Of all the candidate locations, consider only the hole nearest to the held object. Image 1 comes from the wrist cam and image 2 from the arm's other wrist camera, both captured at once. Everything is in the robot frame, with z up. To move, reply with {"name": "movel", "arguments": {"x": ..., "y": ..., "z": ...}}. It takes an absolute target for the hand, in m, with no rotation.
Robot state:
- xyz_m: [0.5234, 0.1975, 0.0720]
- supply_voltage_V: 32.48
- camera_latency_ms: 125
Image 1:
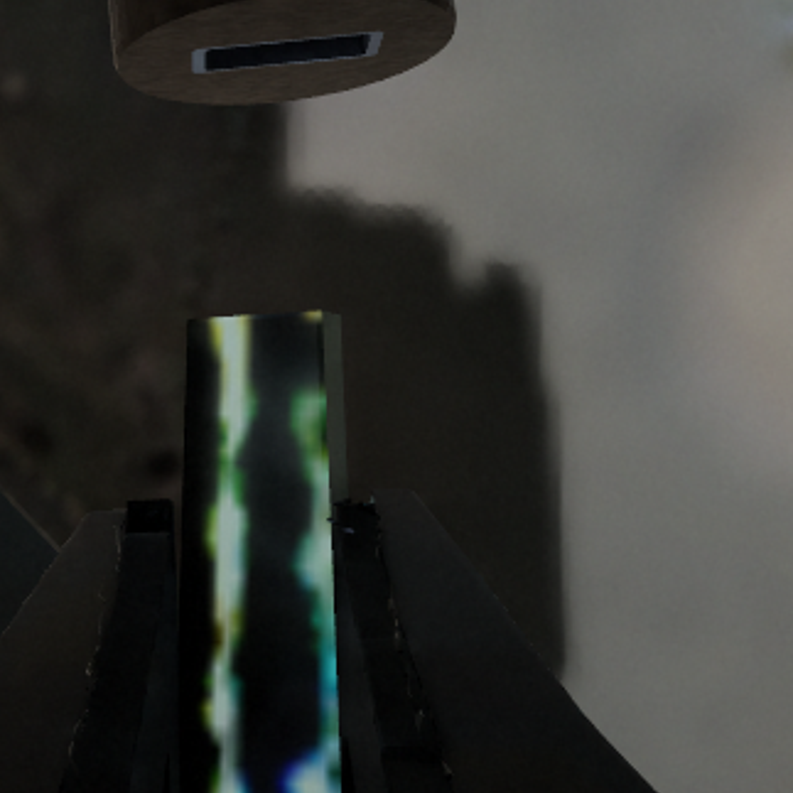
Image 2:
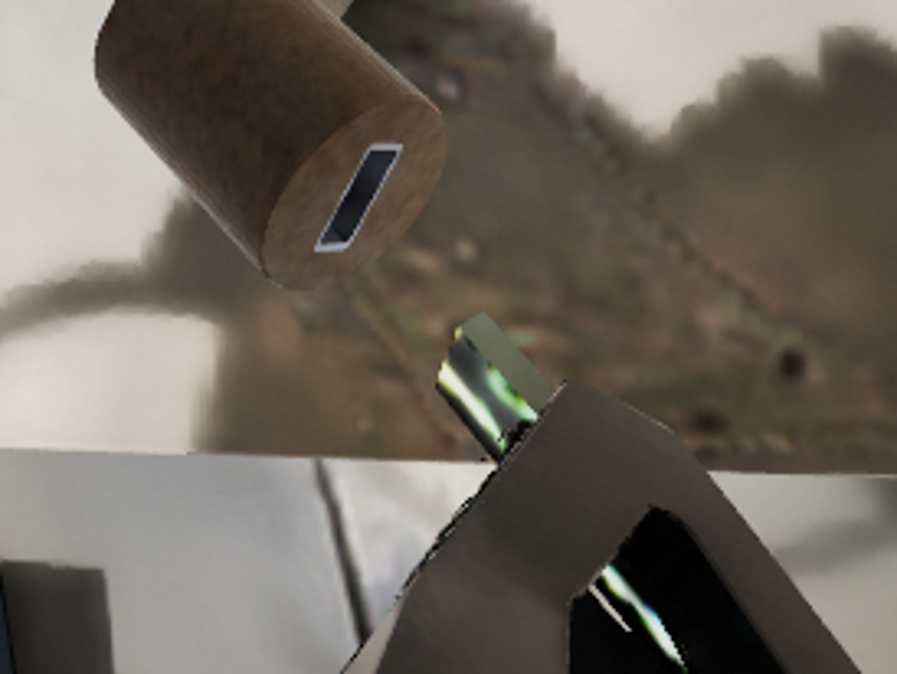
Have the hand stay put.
{"name": "movel", "arguments": {"x": 0.5234, "y": 0.1975, "z": 0.0720}}
